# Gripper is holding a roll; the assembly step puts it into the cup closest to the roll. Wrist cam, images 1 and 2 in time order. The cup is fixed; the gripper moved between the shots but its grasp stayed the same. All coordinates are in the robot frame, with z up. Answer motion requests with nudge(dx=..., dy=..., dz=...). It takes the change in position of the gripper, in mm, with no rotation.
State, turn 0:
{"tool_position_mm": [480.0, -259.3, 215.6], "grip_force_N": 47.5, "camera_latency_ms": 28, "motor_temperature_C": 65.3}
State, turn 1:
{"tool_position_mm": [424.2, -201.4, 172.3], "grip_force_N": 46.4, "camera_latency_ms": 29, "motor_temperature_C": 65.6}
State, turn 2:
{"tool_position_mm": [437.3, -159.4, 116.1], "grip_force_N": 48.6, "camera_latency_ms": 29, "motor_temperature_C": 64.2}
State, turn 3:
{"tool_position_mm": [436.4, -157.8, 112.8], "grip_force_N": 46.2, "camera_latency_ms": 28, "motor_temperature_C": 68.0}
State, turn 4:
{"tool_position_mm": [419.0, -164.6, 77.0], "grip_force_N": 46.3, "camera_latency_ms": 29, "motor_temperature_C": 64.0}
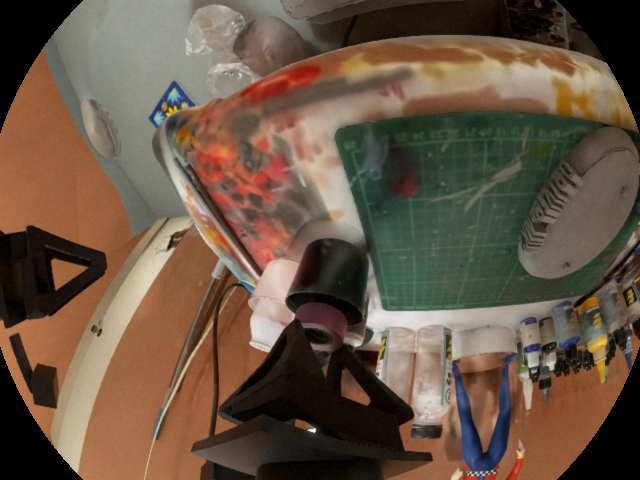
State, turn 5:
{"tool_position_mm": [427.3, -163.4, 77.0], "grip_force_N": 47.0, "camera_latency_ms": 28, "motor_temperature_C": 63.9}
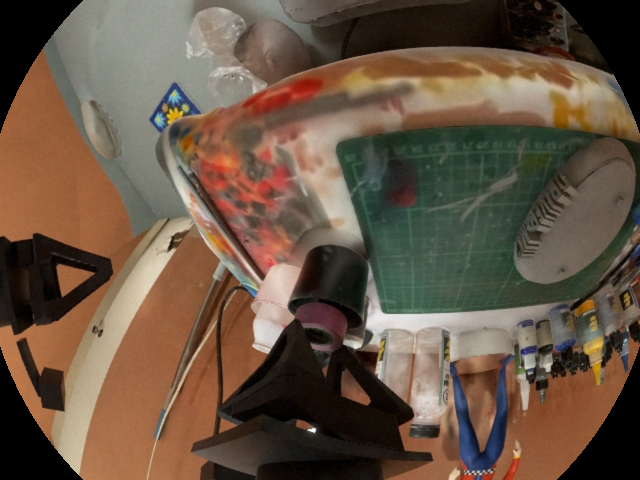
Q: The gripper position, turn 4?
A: [419.0, -164.6, 77.0]

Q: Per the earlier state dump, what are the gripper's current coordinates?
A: [427.3, -163.4, 77.0]

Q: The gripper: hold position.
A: nudge(dx=0.0, dy=0.0, dz=0.0)
